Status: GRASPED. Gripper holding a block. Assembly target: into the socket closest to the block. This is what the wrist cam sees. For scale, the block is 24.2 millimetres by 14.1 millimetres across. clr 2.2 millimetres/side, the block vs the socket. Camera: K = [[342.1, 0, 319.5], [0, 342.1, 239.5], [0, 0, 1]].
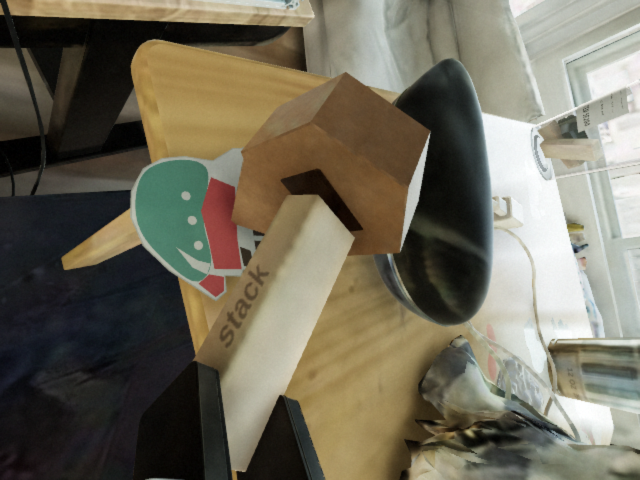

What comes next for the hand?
Tilt the block's tail end 10° towards the camera, pivoting on its leading end. Roll it 6° counterclockwise, as seen from its tail end. Move the block 1.9 mm left. Then guide it straight in.

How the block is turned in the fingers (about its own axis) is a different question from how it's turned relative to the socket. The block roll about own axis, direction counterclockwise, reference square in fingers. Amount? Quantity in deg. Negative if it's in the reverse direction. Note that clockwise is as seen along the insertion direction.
-9
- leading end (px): [322, 216]
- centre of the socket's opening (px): [322, 205]
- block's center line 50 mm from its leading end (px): [249, 360]
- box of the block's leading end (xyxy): [286, 193, 355, 238]
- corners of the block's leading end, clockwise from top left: [286, 194], [318, 193], [355, 238], [325, 235]
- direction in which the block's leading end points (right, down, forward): [0.42, -0.84, 0.36]

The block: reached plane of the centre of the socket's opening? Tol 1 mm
no
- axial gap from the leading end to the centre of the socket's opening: 4.9 mm
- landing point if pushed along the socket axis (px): [327, 206]
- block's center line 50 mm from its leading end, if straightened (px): [246, 355]
